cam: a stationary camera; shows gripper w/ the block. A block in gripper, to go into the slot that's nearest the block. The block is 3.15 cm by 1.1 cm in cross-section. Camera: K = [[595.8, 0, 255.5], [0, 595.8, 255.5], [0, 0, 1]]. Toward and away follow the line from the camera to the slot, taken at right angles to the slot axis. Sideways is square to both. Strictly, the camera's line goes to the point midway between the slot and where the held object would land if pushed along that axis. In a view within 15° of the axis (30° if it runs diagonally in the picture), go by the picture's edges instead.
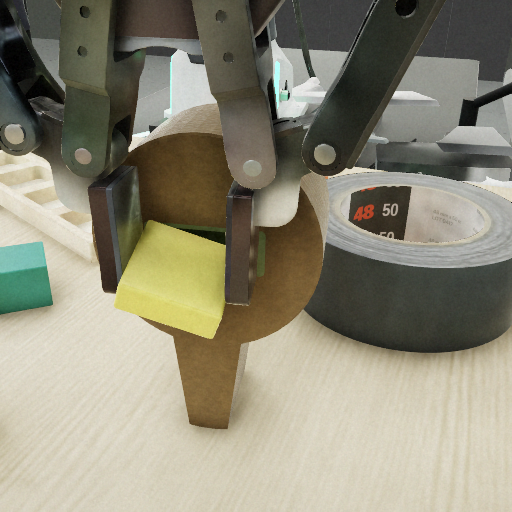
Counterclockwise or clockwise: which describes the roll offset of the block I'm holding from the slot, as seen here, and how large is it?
Clockwise, 19°.
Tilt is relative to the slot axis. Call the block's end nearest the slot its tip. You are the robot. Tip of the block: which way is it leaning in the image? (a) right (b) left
b
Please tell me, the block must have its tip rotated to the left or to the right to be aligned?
To the right.
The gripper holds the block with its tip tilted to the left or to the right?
The tip is tilted to the left.
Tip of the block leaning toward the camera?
Yes
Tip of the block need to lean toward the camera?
No
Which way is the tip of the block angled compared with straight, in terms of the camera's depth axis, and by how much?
Toward the camera, 11°
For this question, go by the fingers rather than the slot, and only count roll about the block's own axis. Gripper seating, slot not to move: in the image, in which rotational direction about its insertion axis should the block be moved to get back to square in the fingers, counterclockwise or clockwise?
Counterclockwise
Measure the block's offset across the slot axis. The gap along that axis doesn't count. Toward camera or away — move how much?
1.8 mm away from the camera.
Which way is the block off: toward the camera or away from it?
Toward the camera, 1.8 mm.
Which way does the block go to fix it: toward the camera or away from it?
Away from the camera, 1.8 mm.
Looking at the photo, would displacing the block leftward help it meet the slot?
No
